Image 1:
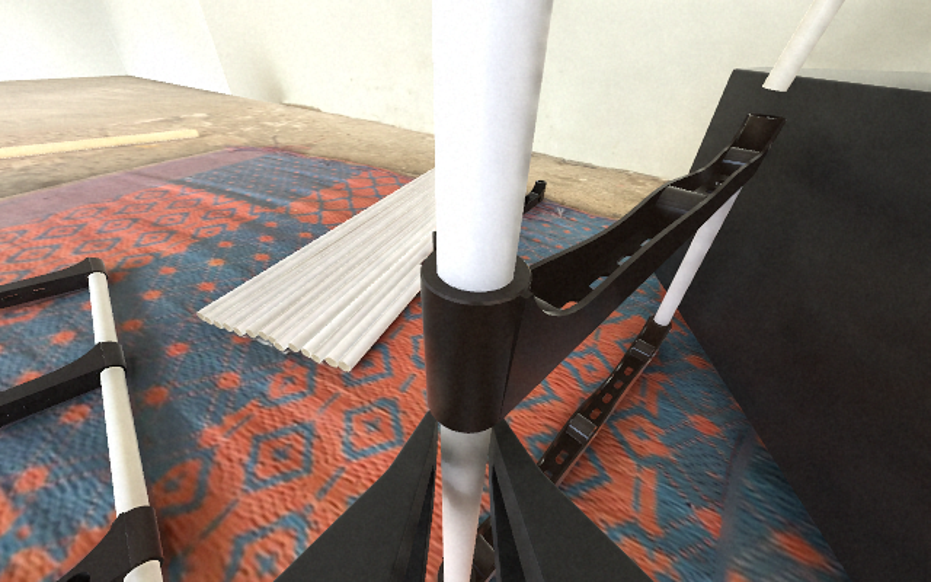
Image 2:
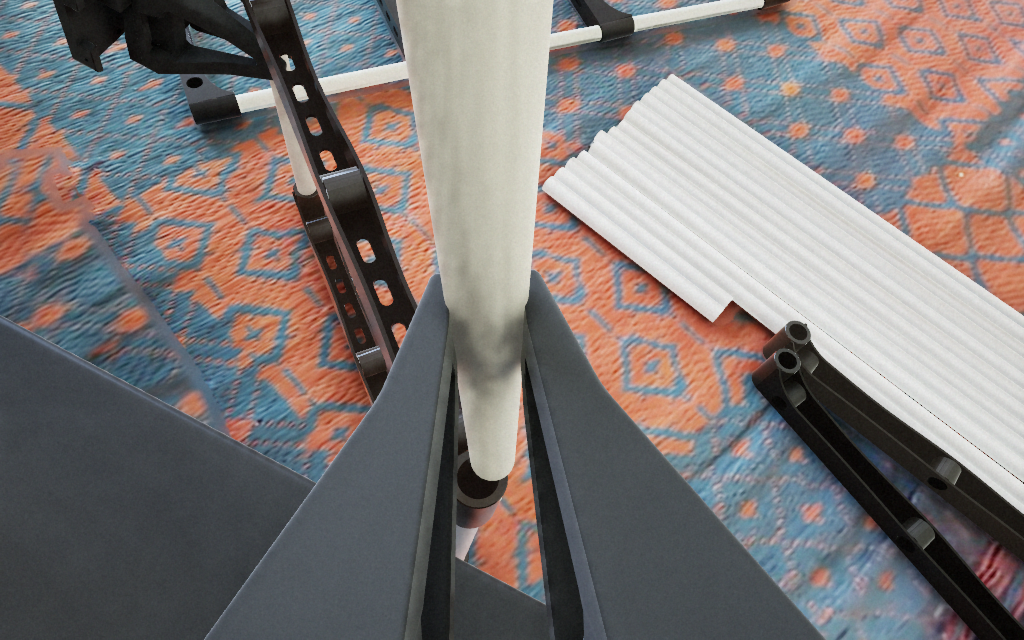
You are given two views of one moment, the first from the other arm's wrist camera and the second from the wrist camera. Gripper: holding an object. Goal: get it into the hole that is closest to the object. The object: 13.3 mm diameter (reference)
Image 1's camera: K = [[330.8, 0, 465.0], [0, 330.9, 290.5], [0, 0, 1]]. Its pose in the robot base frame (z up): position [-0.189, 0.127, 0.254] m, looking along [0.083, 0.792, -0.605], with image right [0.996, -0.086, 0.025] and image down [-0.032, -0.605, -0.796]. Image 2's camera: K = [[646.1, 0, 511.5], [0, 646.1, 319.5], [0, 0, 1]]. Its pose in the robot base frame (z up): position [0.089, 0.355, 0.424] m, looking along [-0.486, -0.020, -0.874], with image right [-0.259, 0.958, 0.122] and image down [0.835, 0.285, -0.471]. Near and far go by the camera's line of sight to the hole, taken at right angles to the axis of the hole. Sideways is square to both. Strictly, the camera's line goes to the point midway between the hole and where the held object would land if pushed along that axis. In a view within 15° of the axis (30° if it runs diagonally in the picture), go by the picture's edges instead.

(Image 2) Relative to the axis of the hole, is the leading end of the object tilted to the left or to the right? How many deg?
5° right

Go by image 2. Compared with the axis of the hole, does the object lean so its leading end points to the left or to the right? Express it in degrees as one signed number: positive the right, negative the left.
5

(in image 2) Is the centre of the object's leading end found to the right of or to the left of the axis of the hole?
right

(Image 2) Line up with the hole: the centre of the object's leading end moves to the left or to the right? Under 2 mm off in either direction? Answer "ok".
left

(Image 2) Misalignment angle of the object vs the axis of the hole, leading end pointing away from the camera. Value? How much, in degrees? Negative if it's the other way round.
3

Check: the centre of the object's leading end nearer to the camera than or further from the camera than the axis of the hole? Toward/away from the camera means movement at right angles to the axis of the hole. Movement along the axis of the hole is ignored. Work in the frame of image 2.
further
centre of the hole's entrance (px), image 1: (767, 116)
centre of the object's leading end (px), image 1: (773, 88)
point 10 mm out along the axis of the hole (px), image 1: (775, 99)
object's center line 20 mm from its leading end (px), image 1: (797, 50)
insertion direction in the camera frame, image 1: [-0.02, 0.80, 0.61]
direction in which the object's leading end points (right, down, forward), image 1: [-0.09, 0.74, 0.67]
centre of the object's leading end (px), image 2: (492, 458)
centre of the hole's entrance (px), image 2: (478, 477)
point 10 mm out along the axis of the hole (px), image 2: (480, 469)
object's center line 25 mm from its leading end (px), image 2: (491, 434)
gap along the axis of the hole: 15.5 mm
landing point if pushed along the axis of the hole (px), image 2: (487, 472)
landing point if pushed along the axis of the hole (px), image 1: (760, 115)

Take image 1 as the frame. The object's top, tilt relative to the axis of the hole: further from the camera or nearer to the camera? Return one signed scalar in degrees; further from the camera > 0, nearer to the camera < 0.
-2

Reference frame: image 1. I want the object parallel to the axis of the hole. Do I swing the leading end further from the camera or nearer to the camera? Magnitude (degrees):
2° nearer
